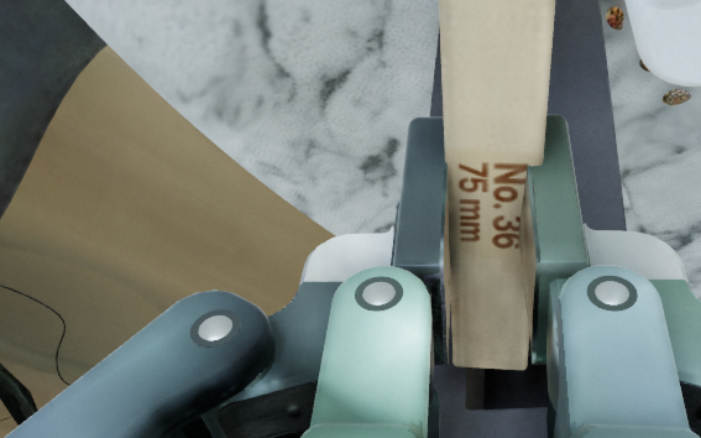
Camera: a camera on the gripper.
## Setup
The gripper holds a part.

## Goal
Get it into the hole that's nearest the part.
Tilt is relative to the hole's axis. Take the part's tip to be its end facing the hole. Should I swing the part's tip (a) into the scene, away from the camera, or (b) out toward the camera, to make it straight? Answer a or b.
a
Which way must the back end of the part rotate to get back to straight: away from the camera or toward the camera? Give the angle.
Toward the camera, 7°
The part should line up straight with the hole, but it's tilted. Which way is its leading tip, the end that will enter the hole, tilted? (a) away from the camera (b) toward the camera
b
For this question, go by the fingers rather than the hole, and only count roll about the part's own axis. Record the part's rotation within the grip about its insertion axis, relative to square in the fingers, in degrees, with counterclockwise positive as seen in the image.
-4°
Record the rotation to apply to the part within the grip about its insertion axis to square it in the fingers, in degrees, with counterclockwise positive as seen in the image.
+4°
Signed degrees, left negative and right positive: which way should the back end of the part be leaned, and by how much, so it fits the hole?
-11°
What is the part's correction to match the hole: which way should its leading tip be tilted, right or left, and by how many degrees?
Right, 11 degrees
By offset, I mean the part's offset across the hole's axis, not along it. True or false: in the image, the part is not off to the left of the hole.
False
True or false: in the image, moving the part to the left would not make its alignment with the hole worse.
False
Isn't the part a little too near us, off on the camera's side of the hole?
No
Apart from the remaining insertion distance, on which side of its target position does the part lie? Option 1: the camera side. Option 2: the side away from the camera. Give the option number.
2
